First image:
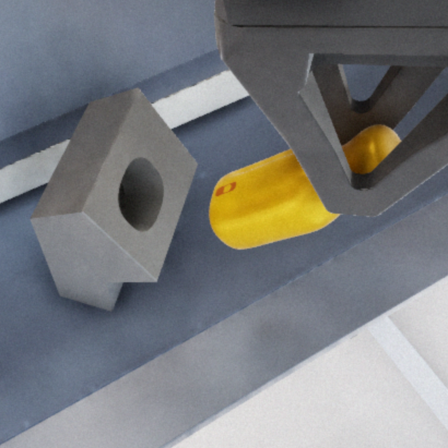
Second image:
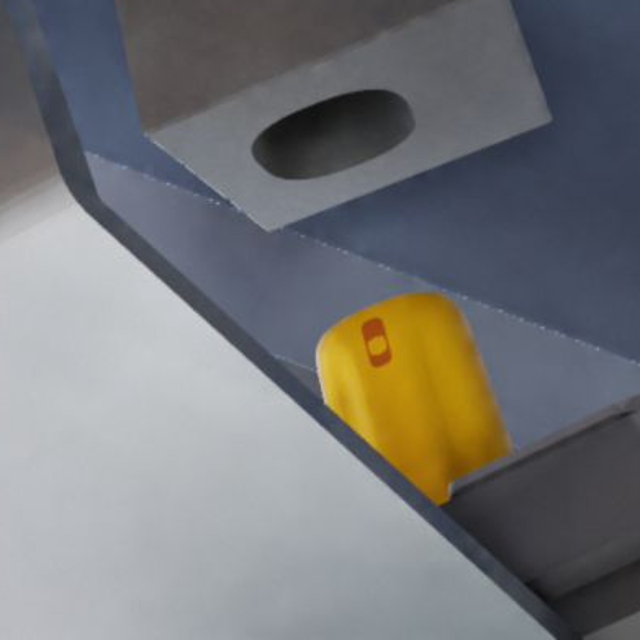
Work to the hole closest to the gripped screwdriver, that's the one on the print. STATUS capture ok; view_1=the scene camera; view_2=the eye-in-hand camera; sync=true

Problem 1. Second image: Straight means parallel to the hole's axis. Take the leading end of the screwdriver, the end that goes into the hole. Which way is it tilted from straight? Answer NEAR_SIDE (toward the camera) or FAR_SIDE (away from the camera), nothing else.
FAR_SIDE

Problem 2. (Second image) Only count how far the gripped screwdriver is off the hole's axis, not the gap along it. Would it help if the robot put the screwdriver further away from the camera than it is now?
No
